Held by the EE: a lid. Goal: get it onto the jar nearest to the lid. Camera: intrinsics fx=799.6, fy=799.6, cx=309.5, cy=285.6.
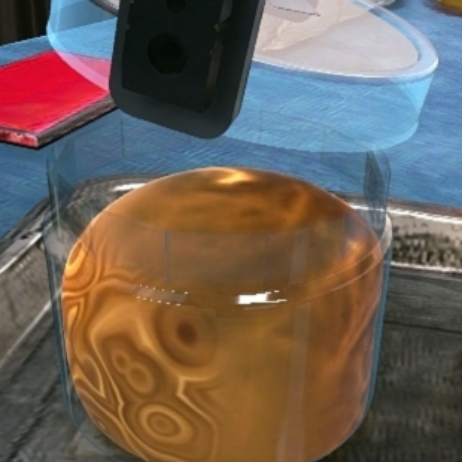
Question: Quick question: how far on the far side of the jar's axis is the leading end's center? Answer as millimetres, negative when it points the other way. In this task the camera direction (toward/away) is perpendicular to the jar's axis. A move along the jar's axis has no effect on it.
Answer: 3.8
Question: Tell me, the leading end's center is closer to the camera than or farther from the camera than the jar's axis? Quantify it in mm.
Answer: farther, 3.8 mm
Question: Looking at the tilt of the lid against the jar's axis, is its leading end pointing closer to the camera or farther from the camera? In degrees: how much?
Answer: farther, 2°
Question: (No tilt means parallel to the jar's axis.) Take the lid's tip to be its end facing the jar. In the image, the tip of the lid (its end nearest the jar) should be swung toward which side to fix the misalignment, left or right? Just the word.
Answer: right
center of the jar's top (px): (221, 159)
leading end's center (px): (241, 65)
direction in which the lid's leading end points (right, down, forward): [-0.27, 0.81, 0.52]
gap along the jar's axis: 21.4 mm
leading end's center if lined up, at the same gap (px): (221, 69)
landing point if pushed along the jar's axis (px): (240, 154)
